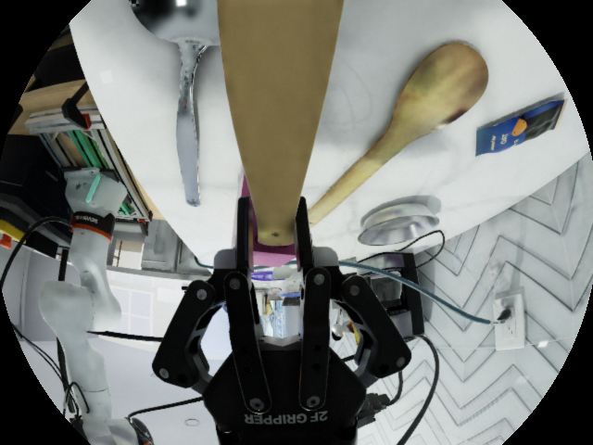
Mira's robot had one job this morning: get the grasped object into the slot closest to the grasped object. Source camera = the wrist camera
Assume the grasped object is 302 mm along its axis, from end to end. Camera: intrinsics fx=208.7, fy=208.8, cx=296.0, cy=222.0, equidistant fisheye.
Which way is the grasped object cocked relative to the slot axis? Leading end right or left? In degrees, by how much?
17.6 degrees right
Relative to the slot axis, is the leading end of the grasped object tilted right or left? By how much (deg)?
17.6 degrees right
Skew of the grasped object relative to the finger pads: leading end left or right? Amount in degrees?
0.2 degrees left
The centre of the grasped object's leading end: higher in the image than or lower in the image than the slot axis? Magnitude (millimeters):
3.9 mm lower
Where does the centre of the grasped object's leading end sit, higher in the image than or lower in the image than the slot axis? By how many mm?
3.9 mm lower
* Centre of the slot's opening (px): (272, 240)
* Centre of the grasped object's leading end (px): (276, 241)
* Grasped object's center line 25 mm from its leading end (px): (276, 229)
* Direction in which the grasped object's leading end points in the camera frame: [-0.08, 0.37, 0.92]
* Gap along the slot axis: 9.9 mm
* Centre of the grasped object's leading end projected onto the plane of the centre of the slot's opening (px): (272, 245)
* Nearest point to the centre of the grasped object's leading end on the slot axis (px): (276, 236)
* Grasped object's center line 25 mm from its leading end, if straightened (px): (288, 229)
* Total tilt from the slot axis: 17.7 degrees
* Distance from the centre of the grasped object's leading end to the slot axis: 3.9 mm
